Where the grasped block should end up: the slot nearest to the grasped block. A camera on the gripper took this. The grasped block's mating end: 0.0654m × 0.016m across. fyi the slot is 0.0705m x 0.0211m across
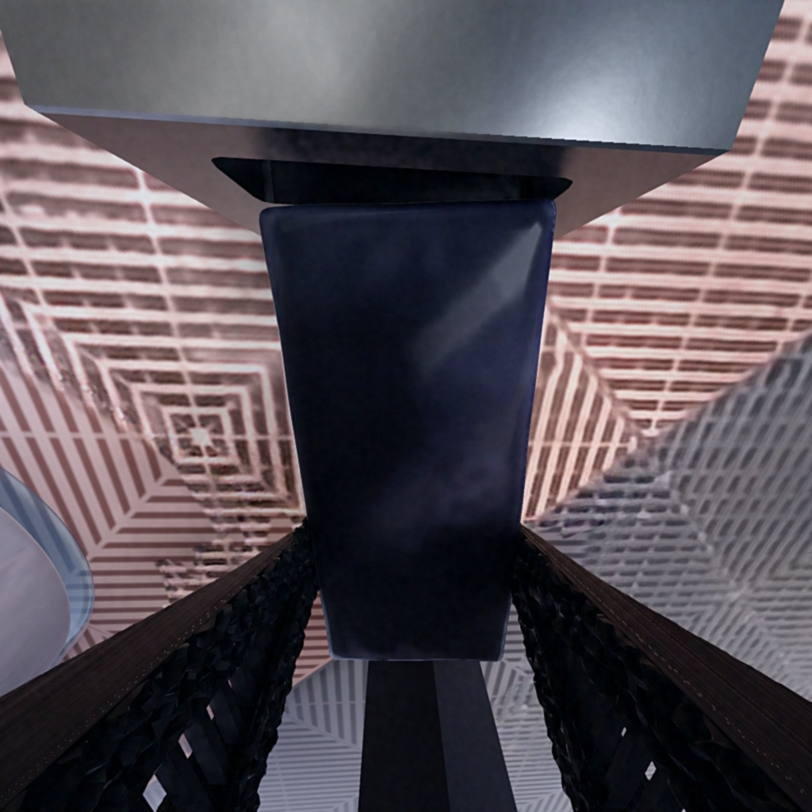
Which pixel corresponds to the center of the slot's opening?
[395, 192]
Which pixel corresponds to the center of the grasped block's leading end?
[404, 210]
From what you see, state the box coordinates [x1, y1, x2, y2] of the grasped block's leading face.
[254, 187, 557, 227]
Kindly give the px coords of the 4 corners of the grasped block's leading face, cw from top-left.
[254, 201], [557, 187], [527, 217], [286, 227]
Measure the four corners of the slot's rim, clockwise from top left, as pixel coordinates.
[201, 155], [581, 178], [530, 218], [261, 203]
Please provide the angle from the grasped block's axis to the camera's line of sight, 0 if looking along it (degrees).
70 degrees
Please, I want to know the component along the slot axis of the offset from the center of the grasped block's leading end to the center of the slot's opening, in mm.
2.4 mm
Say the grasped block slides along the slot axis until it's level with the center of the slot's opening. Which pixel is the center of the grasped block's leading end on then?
[404, 198]
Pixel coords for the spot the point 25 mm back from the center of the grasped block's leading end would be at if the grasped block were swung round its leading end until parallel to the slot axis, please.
[400, 321]
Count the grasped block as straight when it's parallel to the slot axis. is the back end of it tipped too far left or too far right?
right
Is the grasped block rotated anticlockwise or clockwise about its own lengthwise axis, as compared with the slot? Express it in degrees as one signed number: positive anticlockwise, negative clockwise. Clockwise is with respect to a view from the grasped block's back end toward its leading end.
2
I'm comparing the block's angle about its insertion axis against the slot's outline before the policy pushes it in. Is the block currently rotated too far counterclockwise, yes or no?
Yes.
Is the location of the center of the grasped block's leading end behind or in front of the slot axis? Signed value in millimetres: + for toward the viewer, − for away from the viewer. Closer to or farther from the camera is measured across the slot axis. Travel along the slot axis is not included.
-2.4
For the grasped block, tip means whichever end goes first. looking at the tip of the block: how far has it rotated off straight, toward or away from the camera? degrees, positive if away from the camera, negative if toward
+3°
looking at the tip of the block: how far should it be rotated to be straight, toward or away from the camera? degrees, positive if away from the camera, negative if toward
-3°
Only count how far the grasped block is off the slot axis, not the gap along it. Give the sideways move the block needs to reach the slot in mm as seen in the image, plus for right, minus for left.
-2.1 mm
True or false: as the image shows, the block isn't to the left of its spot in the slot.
True
